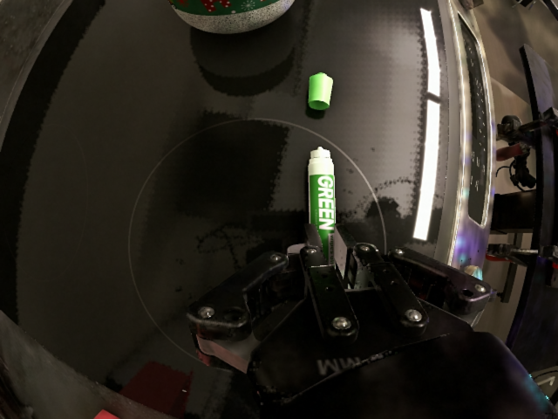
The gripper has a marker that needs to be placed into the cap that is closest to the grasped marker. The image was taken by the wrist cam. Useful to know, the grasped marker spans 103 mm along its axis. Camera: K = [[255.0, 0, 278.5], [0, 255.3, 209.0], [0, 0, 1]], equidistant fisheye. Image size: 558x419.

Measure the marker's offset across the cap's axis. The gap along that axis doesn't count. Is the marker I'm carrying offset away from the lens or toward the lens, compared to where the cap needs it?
It's offset toward the lens.

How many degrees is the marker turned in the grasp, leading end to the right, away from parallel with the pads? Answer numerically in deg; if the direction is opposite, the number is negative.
-1

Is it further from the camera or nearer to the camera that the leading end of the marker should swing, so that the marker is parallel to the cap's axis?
Further

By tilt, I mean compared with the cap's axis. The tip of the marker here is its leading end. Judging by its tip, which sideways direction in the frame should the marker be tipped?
Right

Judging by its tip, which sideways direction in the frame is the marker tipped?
Left
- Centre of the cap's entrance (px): (318, 105)
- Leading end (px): (319, 146)
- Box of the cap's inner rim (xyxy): [309, 100, 328, 109]
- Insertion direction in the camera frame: [0.14, -0.99, 0.06]
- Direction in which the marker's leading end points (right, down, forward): [-0.02, -1.00, 0.02]
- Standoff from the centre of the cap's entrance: 3.46 cm
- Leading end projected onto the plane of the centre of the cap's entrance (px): (324, 103)
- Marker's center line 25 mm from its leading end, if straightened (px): (315, 181)
